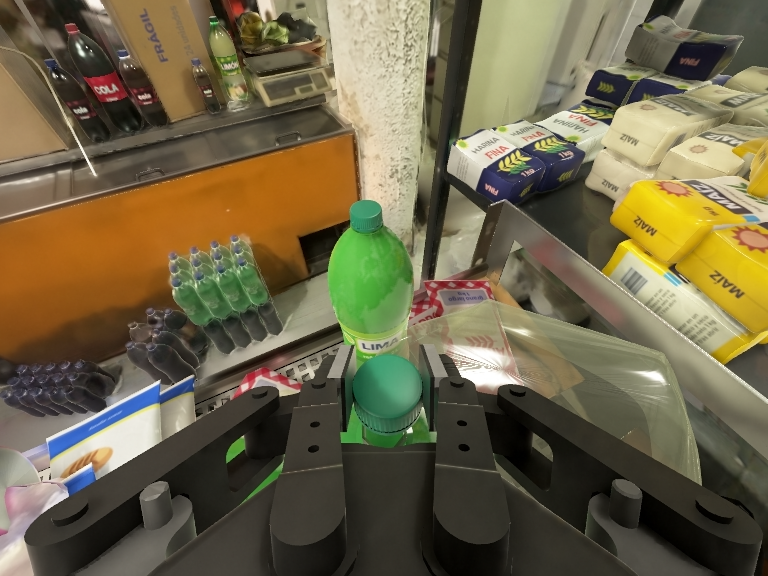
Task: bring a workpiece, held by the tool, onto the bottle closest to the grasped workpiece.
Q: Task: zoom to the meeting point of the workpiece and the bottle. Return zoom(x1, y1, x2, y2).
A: zoom(320, 350, 470, 500)
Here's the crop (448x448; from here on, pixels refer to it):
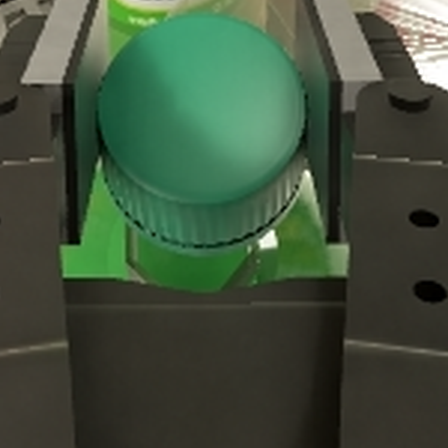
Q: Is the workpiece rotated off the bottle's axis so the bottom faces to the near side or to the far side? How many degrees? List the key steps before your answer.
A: Bottom at (203, 151)
10 mm back along its center line: (202, 120)
If it were straight, that would be at (202, 125)
The difference has a component of 5.1 px to the far side
At about 6.59 px/mm, that's 5.1 / 6.59 = 0.8 mm
Its top leans asin(0.8 / 10) = 5° that way, so its bottom points to the near side
Answer: Near side, 5°
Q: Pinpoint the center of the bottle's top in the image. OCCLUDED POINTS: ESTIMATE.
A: (190, 228)
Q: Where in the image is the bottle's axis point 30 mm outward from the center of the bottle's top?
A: (186, 167)
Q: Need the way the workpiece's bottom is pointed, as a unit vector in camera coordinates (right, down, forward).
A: [0.02, 0.71, 0.71]
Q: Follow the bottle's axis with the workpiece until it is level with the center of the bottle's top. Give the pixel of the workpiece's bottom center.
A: (205, 226)
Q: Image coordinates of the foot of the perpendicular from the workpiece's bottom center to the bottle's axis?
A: (185, 152)
